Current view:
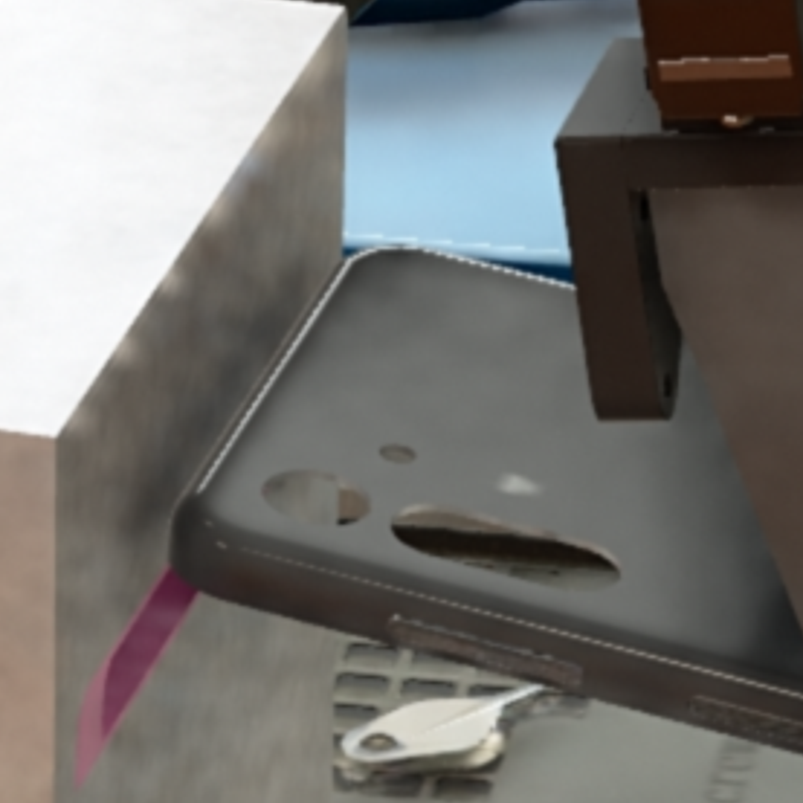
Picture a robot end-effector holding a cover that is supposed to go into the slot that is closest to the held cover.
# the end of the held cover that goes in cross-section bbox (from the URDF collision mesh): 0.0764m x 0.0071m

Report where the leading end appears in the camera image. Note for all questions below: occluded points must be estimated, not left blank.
[249, 397]

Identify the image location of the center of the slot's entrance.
[206, 543]

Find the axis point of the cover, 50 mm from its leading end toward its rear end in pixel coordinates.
[702, 515]

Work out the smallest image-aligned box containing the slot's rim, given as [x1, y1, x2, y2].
[102, 354, 306, 742]

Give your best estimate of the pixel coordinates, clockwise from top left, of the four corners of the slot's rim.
[306, 354], [305, 422], [102, 742], [103, 671]

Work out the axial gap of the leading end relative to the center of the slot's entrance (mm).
2.4 mm

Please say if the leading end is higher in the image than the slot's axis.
Yes

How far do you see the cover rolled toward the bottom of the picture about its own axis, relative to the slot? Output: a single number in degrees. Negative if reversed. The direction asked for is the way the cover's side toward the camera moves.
0

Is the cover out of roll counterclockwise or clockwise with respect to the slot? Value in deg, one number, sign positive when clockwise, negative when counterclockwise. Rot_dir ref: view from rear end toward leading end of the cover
0

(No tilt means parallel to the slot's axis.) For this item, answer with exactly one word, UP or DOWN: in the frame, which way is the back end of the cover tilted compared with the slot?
DOWN

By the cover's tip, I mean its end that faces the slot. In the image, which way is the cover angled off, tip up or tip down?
Tip up

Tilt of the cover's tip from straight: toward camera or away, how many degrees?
Toward, 3°

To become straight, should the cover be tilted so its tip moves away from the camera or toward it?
It should be tilted so its tip moves away from the camera.
